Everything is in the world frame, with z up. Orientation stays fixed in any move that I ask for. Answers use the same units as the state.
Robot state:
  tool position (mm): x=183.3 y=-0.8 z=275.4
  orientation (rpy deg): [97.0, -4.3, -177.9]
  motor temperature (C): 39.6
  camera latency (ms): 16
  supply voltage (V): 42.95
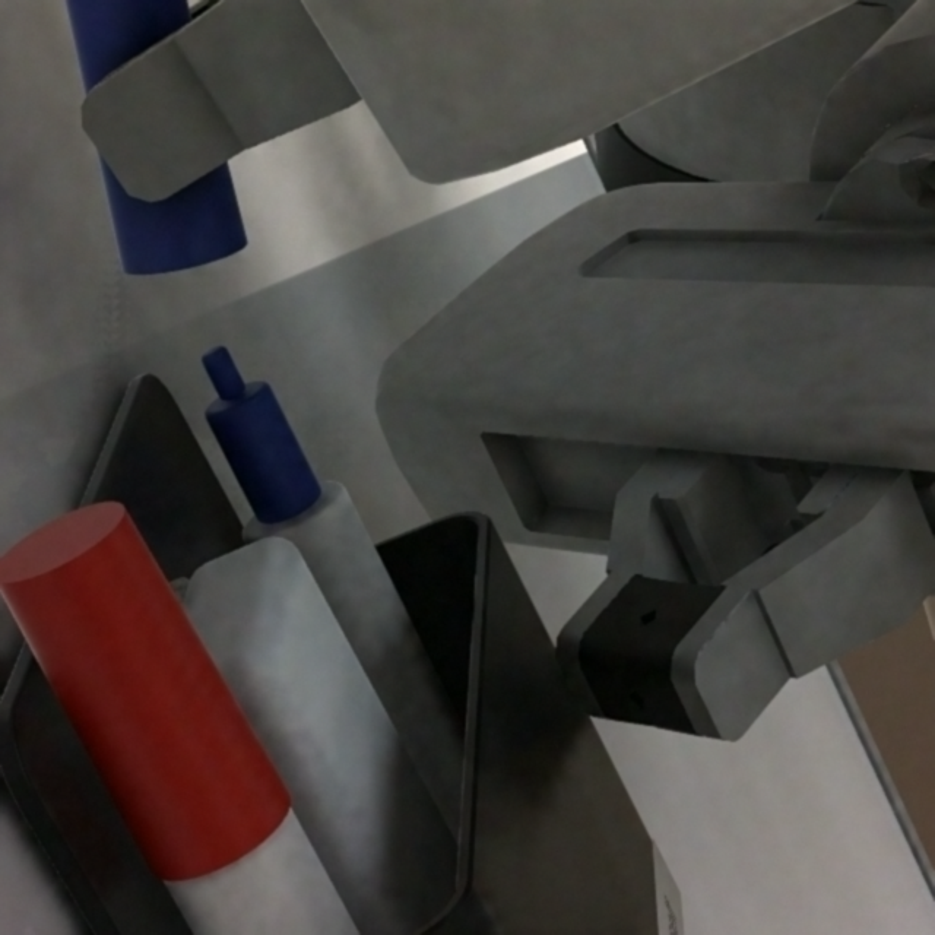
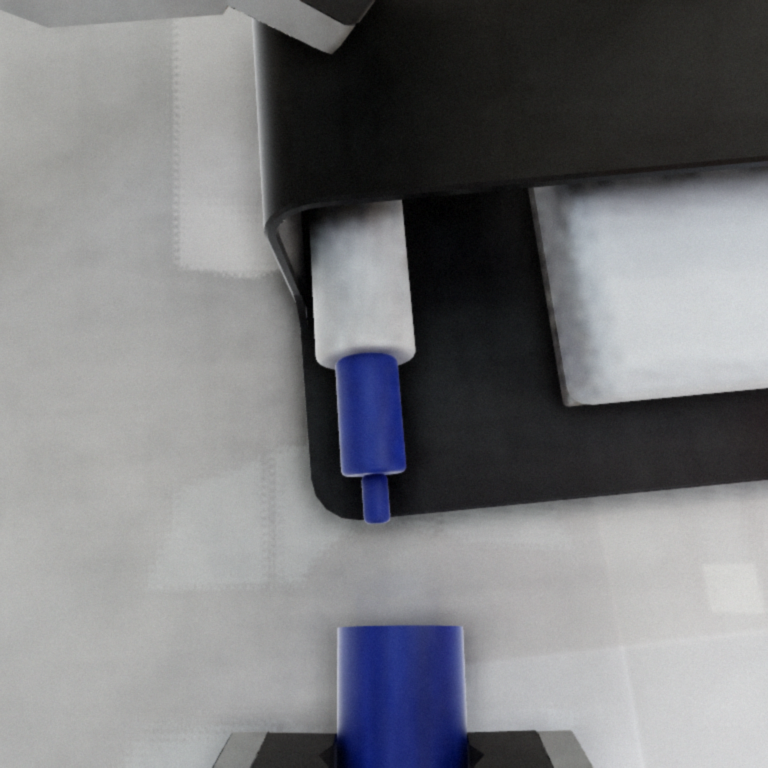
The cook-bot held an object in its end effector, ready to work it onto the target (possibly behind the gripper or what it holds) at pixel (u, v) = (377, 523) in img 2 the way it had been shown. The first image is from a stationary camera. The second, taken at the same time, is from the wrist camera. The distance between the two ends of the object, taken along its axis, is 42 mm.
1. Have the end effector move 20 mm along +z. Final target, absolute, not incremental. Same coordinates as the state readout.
x=183.3 y=-0.8 z=295.4
